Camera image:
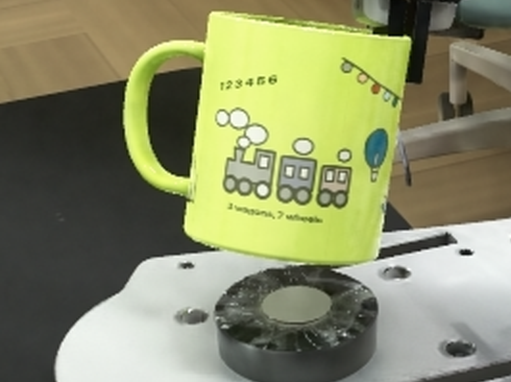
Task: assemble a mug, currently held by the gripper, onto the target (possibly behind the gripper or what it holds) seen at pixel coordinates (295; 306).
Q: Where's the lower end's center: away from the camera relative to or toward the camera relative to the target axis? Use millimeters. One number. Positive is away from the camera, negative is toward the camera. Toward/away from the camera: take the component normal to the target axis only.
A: 2

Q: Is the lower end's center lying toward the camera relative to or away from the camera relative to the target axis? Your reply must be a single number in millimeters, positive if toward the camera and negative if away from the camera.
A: -2

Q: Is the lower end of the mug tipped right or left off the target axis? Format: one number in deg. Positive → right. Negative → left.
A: -10

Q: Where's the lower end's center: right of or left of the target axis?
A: Left

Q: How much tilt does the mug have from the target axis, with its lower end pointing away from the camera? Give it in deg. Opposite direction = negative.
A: -21

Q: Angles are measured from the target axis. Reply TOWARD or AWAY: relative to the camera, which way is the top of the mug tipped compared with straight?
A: AWAY

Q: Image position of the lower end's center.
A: [280, 245]

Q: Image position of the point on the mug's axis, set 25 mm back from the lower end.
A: [287, 188]

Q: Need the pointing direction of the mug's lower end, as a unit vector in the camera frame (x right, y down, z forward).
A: [-0.12, 0.98, 0.15]

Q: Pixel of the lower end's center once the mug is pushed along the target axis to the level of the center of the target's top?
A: [282, 303]
